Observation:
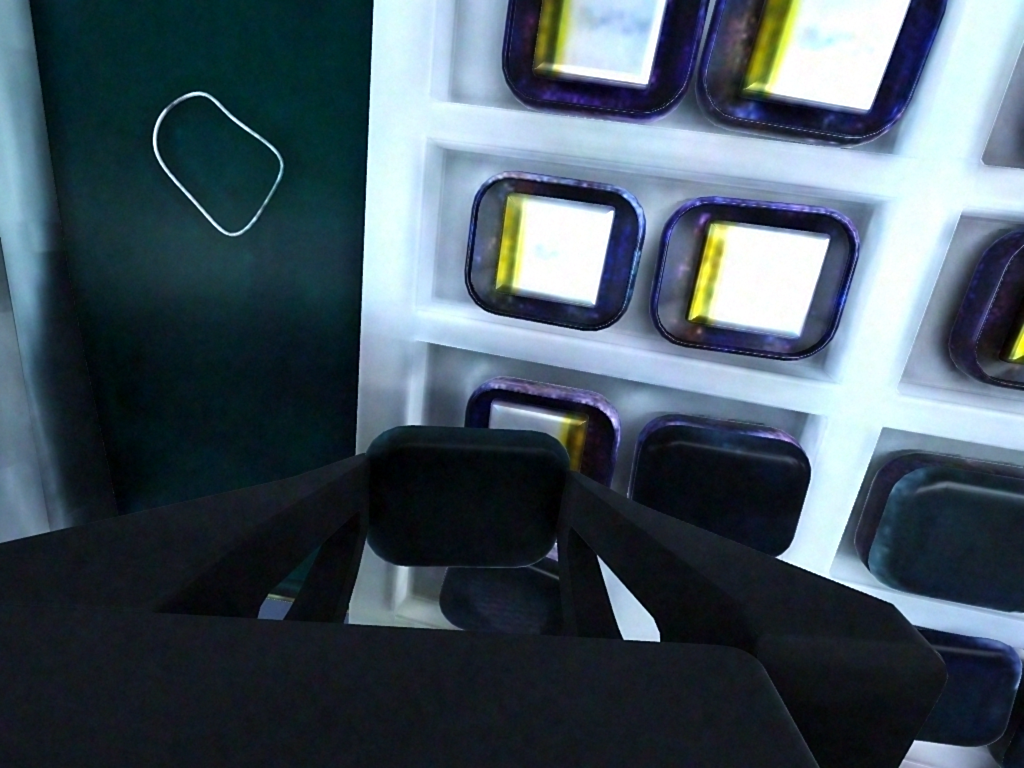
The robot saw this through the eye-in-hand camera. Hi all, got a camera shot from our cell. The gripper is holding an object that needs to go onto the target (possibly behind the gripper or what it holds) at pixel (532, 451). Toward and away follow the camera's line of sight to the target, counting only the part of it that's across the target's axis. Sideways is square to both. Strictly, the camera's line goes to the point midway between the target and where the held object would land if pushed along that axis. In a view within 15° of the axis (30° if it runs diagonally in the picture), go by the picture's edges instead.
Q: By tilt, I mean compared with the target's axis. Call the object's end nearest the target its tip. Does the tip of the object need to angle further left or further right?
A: Further right
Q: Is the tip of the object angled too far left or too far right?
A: Too far left
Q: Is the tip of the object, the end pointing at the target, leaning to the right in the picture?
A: No
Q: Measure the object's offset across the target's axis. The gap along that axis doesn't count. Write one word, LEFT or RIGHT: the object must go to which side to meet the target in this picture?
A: RIGHT
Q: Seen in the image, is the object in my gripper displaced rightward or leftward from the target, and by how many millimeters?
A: Leftward, 10.1 mm
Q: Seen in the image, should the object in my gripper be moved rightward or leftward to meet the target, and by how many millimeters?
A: Rightward, 10.1 mm
